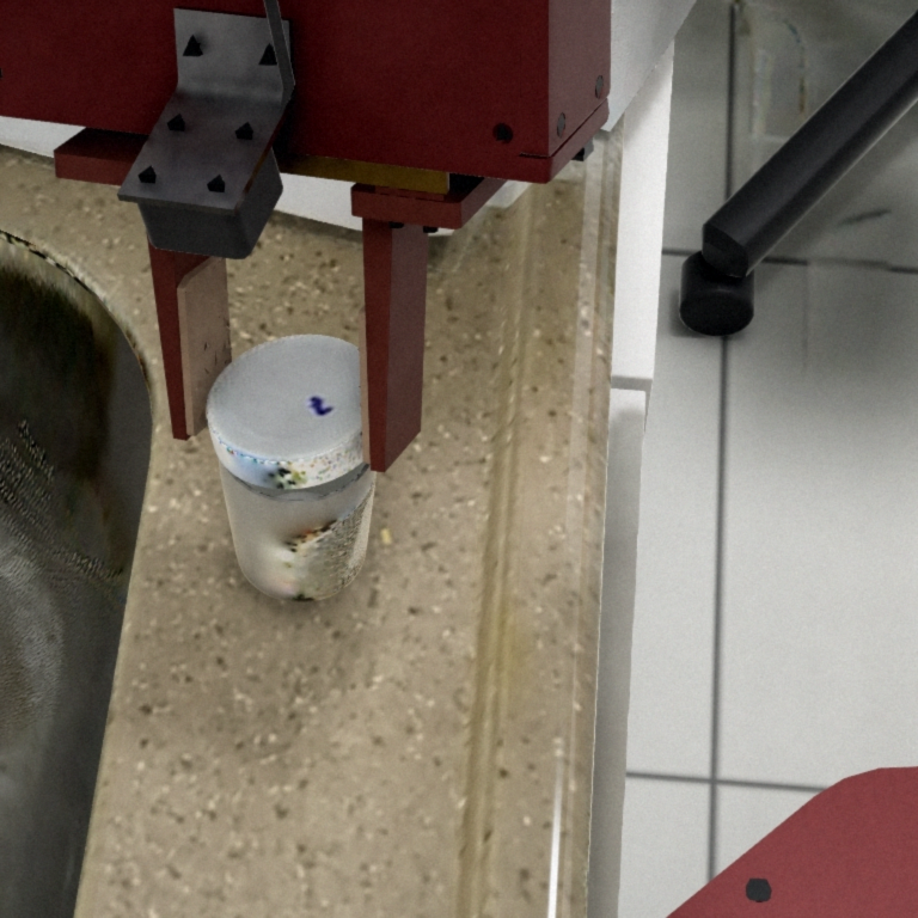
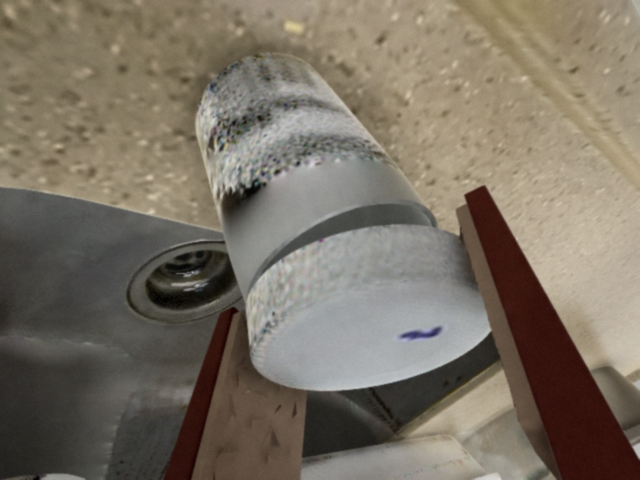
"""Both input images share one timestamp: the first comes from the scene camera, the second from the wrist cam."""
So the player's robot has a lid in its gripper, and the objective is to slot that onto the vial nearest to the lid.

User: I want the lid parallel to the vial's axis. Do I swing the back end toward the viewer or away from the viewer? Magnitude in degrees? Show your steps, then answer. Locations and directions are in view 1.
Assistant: If it were straight, the lid would be seen about 35° from end-on
It's seen about 45° from end-on
Its back end leans 45 - 35 = 10° away from the viewer, so its leading end points toward the viewer
Answer: toward, 10 degrees
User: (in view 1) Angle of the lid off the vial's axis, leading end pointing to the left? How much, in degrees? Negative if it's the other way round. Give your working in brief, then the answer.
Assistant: Leading end at [300, 424]
10 mm back along its center line: [293, 395]
If it were straight, that would be at [299, 400]
The difference has a component of 6.5 px to the left
At about 4.23 px/mm, that's 6.5 / 4.23 = 1.5 mm
Its back end leans asin(1.5 / 10) = 9° that way, so its leading end points to the right
Answer: -9
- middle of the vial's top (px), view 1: [297, 434]
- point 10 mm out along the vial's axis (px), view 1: [296, 411]
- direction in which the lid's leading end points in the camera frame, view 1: [0.14, 0.68, 0.72]
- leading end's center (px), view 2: [364, 296]
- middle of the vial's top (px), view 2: [346, 275]
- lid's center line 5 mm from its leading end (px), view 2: [370, 320]
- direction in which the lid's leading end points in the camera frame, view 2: [-0.15, -0.80, 0.58]
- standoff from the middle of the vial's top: 5.4 mm
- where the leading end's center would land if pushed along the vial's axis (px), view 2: [352, 272]
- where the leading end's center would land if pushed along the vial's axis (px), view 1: [301, 437]
